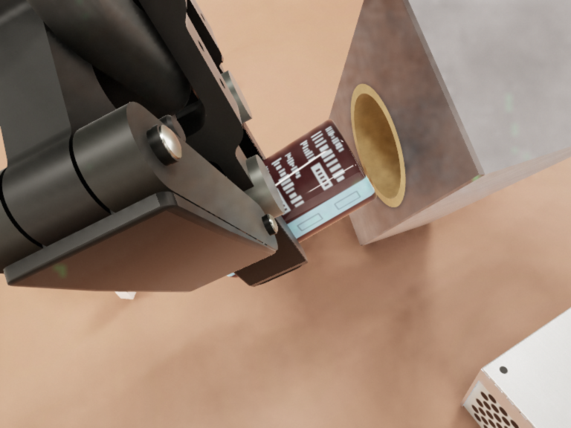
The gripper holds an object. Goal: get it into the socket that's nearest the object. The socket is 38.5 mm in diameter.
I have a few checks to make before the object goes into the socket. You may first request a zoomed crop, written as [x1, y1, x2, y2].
[230, 10, 470, 250]
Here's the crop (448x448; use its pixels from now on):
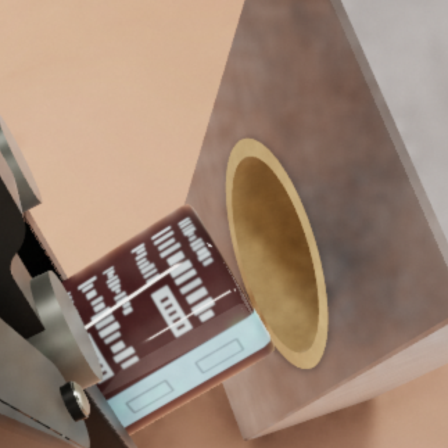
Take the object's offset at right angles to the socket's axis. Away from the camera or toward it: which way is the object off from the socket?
toward
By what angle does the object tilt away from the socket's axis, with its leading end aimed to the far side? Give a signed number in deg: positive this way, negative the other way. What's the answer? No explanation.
-16
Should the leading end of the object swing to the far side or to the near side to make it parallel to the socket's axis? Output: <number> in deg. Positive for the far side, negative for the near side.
16
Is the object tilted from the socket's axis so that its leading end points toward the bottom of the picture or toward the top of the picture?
up
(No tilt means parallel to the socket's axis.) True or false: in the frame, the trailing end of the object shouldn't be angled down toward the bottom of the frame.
True
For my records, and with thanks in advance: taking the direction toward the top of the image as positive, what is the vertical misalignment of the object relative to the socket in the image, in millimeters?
-1 mm
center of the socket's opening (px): (271, 257)
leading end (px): (234, 275)
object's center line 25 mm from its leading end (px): (122, 343)
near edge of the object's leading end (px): (238, 281)
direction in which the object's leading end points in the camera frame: [0.84, -0.50, -0.21]
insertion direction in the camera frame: [0.95, -0.31, 0.08]
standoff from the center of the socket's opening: 8 mm
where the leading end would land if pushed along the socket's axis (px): (275, 262)
